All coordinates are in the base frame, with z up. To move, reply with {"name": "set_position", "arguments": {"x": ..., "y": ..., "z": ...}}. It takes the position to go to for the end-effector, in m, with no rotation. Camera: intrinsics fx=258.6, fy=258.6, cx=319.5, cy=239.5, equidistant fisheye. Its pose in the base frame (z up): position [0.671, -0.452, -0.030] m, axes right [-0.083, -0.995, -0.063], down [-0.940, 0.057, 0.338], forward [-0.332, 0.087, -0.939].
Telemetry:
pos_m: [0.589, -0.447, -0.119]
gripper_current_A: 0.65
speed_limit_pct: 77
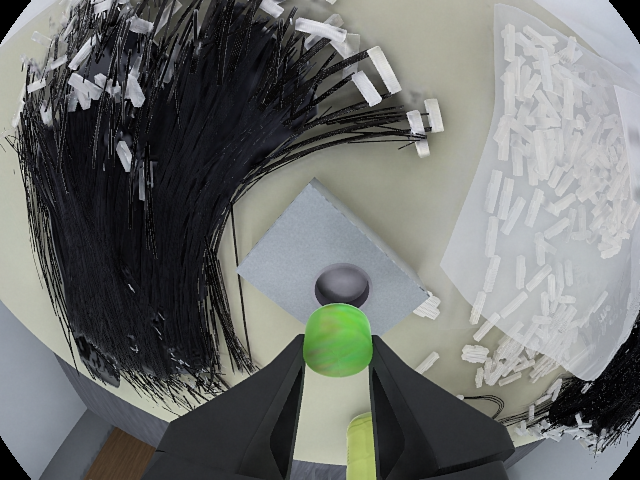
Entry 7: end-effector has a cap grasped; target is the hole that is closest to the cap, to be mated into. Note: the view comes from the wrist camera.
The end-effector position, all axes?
[0.589, -0.447, -0.119]
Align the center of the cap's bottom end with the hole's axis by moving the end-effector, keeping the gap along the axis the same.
{"name": "set_position", "arguments": {"x": 0.591, "y": -0.449, "z": -0.119}}
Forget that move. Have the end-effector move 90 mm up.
{"name": "set_position", "arguments": {"x": 0.589, "y": -0.447, "z": -0.029}}
